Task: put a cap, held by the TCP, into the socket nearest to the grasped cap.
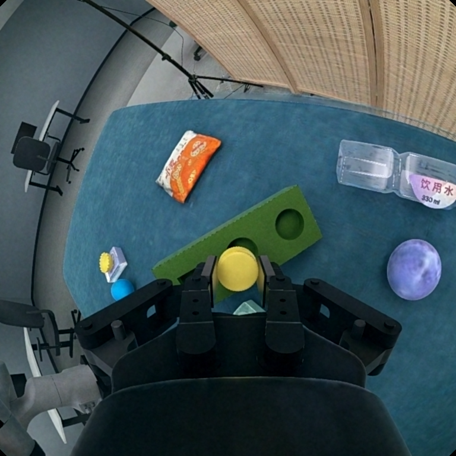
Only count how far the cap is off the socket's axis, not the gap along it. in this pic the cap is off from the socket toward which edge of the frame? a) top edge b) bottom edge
b
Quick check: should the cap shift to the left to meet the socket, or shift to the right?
It should shift to the right.
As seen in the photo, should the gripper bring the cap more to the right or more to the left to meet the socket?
It should bring it more to the right.
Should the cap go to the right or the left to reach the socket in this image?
The right
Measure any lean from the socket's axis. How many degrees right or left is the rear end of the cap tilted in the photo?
8° left.
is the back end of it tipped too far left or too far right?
left
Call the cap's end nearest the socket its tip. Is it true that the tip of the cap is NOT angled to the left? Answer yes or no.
yes
